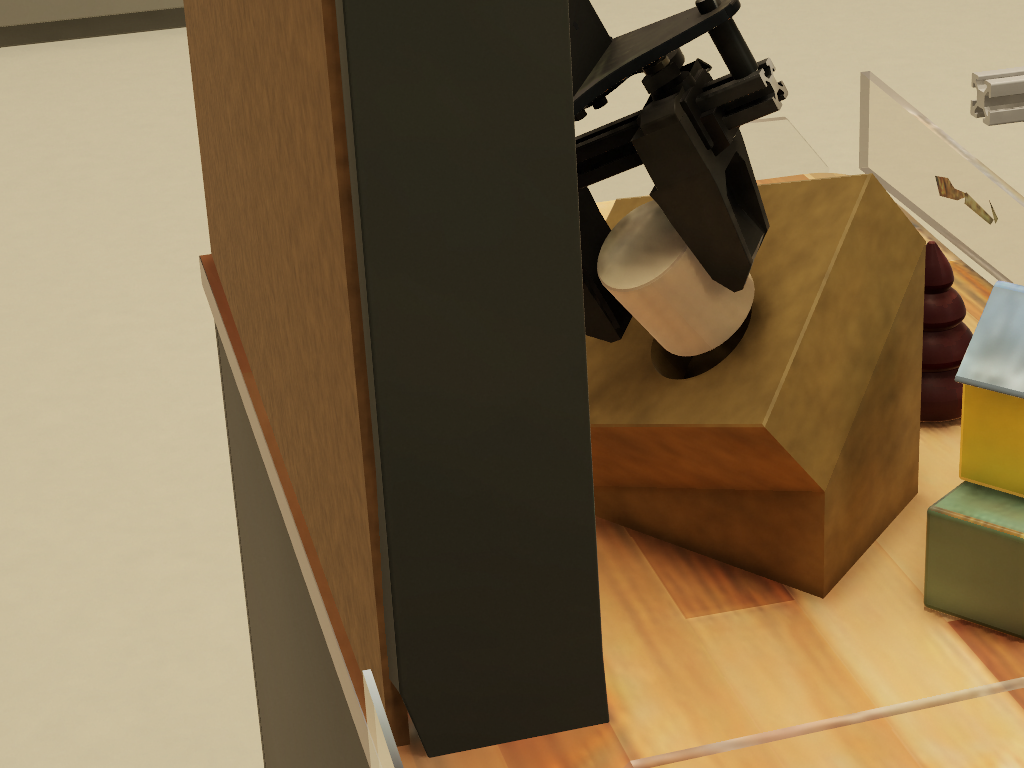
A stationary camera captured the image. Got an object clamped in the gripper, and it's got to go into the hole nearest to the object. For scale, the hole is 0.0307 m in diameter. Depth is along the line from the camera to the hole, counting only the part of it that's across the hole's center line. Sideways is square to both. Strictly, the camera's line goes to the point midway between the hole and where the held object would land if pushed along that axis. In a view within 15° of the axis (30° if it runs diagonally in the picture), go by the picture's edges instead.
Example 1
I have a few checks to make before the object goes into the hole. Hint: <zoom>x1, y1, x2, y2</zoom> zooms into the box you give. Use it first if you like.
<zoom>620, 220, 850, 450</zoom>
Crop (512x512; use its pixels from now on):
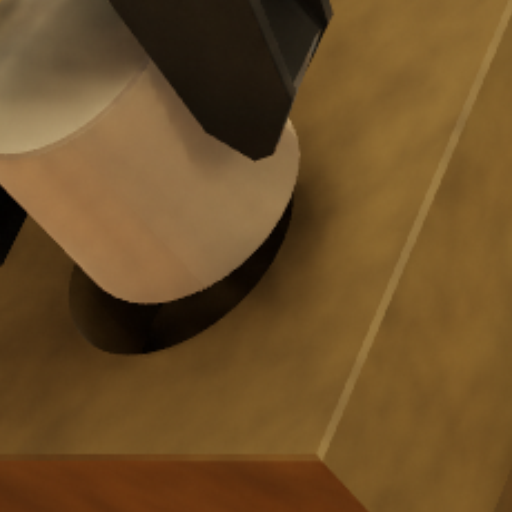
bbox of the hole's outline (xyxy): [69, 140, 292, 354]
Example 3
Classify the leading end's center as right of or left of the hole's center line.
right
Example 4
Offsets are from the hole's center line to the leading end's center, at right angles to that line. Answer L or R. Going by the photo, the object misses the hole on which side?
R
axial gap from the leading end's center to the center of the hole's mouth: 3.5 mm
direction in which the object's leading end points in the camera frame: [0.58, 0.55, 0.60]
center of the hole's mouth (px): [179, 246]
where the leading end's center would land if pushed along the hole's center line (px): [210, 220]
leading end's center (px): [194, 202]
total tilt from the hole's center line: 2 deg
